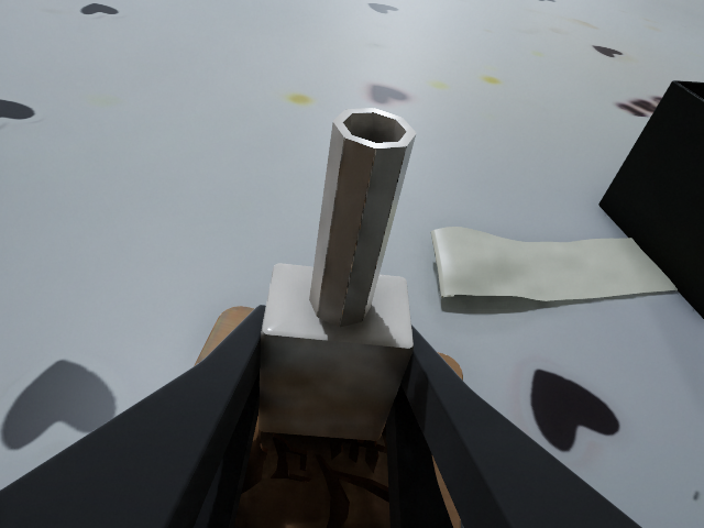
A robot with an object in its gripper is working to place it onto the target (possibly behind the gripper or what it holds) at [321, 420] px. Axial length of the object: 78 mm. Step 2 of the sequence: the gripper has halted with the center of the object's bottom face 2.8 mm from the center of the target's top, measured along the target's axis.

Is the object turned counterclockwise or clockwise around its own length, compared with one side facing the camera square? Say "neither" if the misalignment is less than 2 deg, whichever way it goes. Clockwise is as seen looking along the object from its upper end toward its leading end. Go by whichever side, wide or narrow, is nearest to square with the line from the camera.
counterclockwise
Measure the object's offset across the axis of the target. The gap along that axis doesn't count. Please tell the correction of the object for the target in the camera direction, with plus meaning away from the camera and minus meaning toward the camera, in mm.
-4 mm
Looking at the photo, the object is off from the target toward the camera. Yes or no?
No
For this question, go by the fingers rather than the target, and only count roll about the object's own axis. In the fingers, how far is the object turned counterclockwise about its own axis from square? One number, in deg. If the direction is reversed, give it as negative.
0.6
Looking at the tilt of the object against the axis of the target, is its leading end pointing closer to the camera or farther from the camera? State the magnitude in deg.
0.3 deg closer
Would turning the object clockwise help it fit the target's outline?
Yes.
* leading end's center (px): [321, 400]
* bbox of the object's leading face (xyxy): [257, 362, 379, 442]
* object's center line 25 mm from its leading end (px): [333, 340]
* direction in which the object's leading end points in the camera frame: [-0.15, 0.72, 0.67]
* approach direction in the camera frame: [-0.15, 0.72, 0.68]
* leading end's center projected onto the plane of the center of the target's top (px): [320, 406]
